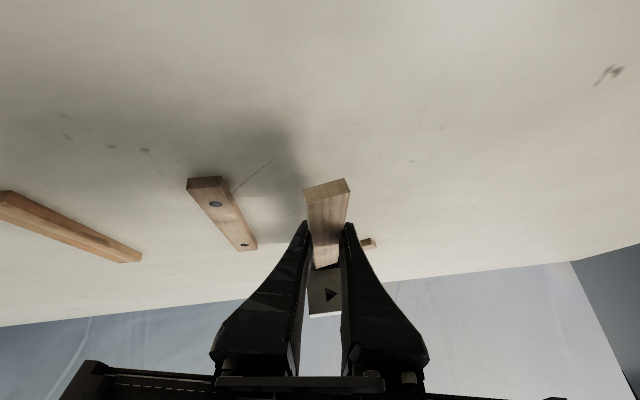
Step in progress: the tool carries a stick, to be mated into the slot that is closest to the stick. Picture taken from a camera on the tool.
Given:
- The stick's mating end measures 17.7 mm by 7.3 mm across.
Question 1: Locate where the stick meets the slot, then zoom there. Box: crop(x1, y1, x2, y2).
crop(280, 220, 380, 320)
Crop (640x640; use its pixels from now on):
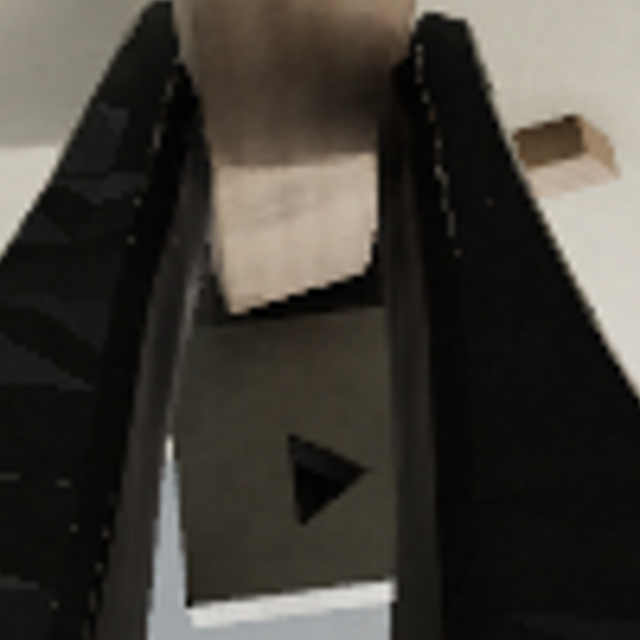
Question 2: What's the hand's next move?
Turn the stick 11 deg clockwise, as seen from its tail end. Then guide it straight in.
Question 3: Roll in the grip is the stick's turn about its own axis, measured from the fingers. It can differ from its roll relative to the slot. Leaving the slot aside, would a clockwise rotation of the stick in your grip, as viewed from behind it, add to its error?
No
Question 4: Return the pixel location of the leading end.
(289, 265)
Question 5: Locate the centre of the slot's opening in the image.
(292, 266)
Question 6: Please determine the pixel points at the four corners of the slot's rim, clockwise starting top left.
(205, 235), (369, 216), (381, 297), (213, 317)
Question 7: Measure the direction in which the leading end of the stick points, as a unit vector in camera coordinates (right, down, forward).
[0.01, 0.47, 0.88]
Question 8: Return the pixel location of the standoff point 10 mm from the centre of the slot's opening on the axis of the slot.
(294, 244)
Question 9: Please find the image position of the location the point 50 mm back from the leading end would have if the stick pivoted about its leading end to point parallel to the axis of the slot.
(301, 129)
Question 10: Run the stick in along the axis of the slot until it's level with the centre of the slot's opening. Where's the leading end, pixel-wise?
(289, 266)
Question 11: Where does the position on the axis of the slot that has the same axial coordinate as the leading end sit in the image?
(292, 264)
